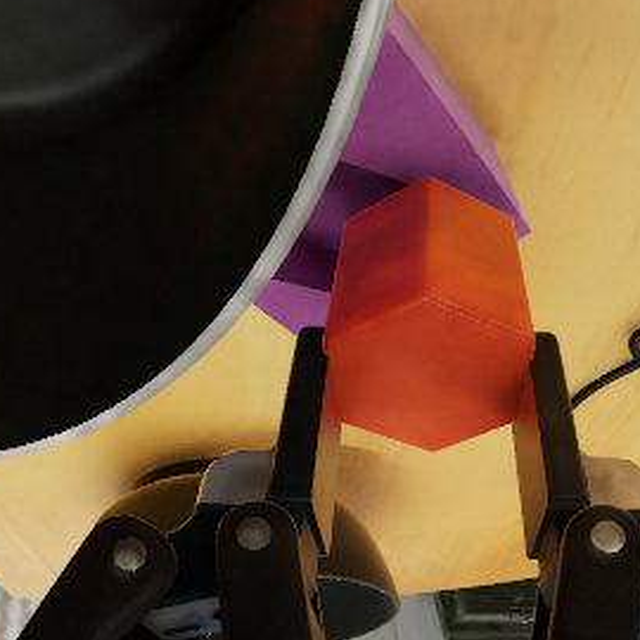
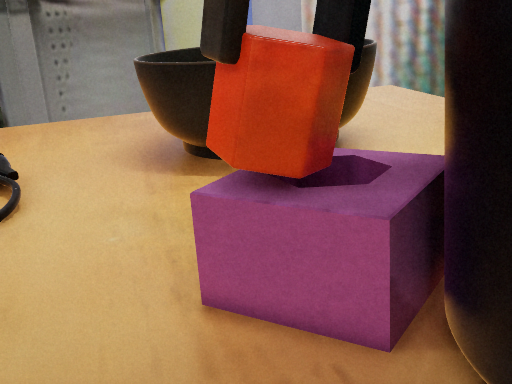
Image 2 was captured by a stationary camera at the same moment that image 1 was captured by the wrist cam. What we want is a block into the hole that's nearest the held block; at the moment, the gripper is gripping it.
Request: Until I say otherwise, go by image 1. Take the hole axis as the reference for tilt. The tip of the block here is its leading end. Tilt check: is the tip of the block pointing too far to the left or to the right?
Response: right
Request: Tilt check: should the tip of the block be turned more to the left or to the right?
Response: left
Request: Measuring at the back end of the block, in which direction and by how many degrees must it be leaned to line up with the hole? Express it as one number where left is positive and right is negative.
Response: -9°
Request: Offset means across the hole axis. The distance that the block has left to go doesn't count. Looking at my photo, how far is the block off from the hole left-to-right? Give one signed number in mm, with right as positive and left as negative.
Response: +21 mm
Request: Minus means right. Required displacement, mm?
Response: 21 mm
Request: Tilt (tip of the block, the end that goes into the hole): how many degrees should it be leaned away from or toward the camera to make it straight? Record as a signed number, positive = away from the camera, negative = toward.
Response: -9°
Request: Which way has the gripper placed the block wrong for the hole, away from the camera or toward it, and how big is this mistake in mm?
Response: Away from the camera, 5 mm.
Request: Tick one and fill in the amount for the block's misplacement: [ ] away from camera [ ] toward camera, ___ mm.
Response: Away from camera, 5 mm
